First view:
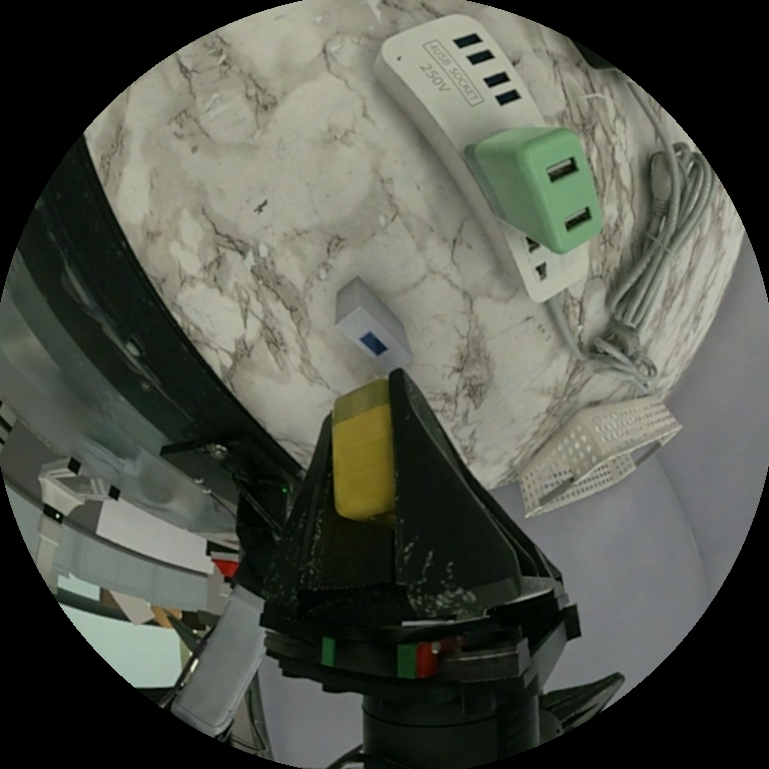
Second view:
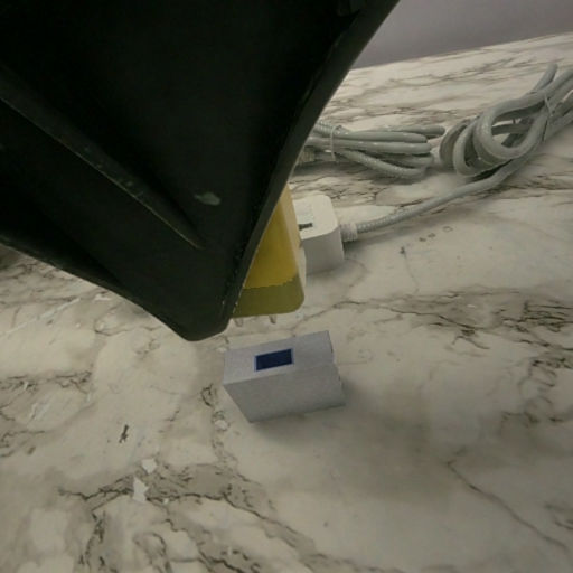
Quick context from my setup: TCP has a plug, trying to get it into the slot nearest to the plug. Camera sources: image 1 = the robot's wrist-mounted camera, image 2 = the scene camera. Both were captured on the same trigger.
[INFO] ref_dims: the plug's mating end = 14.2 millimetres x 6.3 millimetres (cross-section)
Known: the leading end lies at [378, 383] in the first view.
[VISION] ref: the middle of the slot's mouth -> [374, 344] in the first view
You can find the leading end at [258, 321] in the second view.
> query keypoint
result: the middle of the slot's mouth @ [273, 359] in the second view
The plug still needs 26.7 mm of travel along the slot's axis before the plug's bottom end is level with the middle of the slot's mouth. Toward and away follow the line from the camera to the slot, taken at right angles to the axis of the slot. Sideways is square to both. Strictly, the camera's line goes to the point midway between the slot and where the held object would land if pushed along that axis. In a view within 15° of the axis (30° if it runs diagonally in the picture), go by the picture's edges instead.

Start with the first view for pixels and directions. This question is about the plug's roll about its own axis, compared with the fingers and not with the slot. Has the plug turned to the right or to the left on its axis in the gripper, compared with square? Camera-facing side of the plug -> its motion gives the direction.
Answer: right
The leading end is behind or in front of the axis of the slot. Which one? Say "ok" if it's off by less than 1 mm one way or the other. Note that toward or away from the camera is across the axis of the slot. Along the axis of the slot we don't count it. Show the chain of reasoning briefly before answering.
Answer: The first view: leading end at [378, 383], slot at [374, 344]
The second view: leading end at [258, 321], slot at [273, 359]
Let g be the gap along the axis, d the offset away from the first view's camera, and s the offset to the right in the first view
s ≈ -0.7 mm
In the first view it looks 18.0 mm out along the axis: 0.62 g + 0.78 d = 18.0
In the second view it looks 14.6 mm out along the axis: 0.6 g - 0.61 d + 0.51 s = 14.6
Solving: g = 26.8 mm, d = 1.8 mm
Final answer: behind
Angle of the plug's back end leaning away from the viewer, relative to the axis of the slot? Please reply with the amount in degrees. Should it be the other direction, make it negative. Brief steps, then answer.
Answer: If it were straight, the plug would be seen about 47° from end-on
It's seen about 48° from end-on
Its back end leans 48 - 47 = 1° away from the viewer, so its leading end points toward the viewer
Final answer: 1
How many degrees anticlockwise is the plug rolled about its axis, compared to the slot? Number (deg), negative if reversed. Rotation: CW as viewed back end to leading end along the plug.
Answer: -8
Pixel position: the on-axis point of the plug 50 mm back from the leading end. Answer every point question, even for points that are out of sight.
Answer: [393, 486]
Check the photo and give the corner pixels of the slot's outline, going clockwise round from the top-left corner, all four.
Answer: [359, 339], [370, 331], [388, 348], [377, 355]
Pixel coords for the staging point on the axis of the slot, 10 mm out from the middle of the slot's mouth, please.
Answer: [375, 356]
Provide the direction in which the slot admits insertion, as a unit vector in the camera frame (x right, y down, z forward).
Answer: [-0.12, -0.72, 0.68]
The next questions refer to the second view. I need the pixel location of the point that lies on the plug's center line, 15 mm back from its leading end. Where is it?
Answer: [245, 293]
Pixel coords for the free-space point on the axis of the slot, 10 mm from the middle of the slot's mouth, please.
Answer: [267, 345]
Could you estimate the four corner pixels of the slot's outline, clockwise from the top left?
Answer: [256, 355], [290, 348], [292, 363], [256, 370]
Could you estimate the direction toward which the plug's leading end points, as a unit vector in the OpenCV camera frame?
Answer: [0.21, 0.70, 0.69]
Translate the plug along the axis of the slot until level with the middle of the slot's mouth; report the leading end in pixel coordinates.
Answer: [276, 362]
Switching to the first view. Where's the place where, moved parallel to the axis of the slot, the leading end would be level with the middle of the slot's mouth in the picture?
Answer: [373, 347]
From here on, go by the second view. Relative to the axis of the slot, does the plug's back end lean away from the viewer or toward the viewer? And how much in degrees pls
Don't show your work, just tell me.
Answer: toward, 1°
